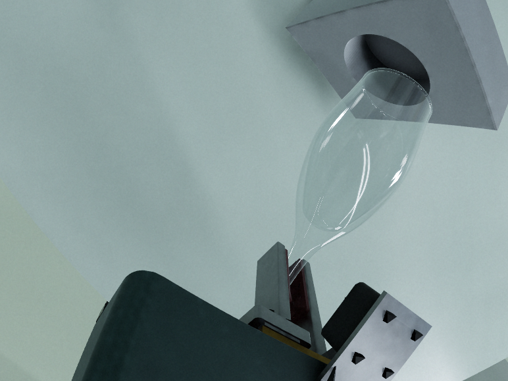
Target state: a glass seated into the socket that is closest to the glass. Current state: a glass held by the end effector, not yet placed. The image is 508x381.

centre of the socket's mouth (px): [385, 72]
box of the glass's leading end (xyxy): [362, 67, 432, 123]
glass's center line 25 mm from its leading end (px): [379, 124]
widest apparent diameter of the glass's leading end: 78 px
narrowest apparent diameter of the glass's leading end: 45 px
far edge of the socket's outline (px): [372, 94]
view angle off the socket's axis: 52°
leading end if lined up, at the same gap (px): [381, 78]
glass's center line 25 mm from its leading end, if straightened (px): [379, 124]
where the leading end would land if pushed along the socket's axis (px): [401, 90]

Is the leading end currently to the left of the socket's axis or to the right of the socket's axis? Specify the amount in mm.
right, 14.3 mm

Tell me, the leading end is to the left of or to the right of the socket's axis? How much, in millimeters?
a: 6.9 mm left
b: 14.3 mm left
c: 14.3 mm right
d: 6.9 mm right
c

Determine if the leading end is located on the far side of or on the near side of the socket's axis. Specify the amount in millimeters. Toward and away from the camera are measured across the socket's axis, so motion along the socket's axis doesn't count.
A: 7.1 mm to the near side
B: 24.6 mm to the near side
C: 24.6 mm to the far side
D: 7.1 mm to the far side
D

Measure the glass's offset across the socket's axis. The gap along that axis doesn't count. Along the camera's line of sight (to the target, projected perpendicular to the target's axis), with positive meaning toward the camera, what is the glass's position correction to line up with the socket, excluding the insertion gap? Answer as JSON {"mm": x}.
{"mm": 7.1}
